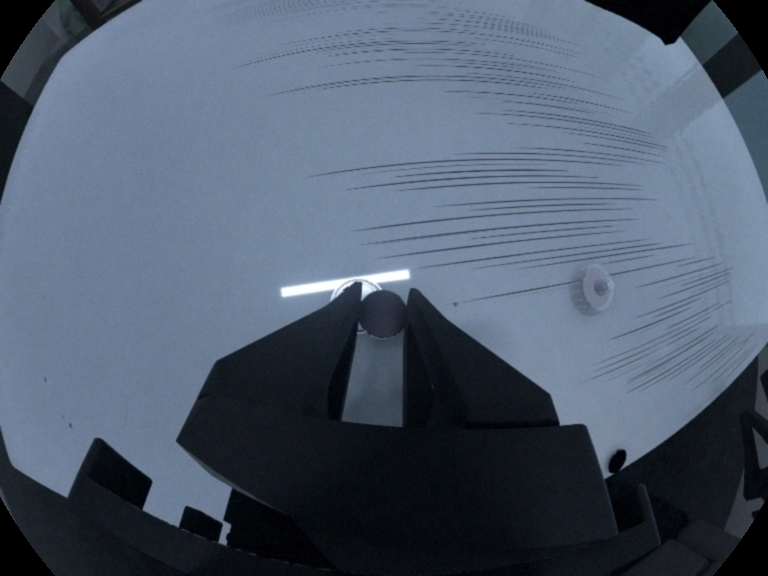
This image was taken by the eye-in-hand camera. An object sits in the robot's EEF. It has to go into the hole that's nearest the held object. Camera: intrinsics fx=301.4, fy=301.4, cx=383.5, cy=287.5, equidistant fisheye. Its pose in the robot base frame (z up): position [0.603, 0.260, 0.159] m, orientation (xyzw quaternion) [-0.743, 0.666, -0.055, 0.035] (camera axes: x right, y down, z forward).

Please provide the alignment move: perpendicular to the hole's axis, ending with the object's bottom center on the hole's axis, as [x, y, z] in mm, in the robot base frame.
[4.8, 12.2, 0.0]

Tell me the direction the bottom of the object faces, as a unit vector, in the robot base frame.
[-0.17, 0.00, -0.99]

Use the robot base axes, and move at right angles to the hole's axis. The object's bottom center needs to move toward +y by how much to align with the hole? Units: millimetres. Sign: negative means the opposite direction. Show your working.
Move to the right ≈ -11.6 mm, along [0.11, -0.99, 0.00]
Move toward the bottom of the picture ≈ -6.1 mm, along [-0.99, -0.11, 0.00]
y: -11.6 × -0.99 + -6.1 × -0.11 = 12.2 mm
Answer: 12.2

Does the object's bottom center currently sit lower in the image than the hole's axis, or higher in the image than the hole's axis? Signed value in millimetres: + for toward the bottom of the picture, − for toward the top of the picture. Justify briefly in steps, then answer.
Bottom at [382, 314], hole at [357, 304]
Gap along the axis ≈ 26.0 mm
Pushed straight in, it lands at [381, 316]
Its miss has a component of 12.3 px toward the bottom of the picture
Scale that way ≈ 2.01 px/mm
Offset = 12.3 / 2.01 = 6.1 mm
Answer: 6.1

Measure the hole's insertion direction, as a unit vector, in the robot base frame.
[0.00, 0.00, -1.00]

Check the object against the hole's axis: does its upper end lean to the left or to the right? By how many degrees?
Hard to tell from this view: probably between 18° left and 19° right. I'd look again from closer, or from another side.

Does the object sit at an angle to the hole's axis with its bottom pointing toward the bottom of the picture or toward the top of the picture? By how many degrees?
Unclear from this view: probably between 23° up and 14° down. A closer look or another angle would help.
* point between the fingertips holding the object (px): [384, 298]
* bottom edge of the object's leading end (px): [382, 339]
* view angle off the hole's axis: 5°
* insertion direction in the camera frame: [-0.03, 0.12, 0.99]
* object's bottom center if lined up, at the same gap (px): [354, 300]
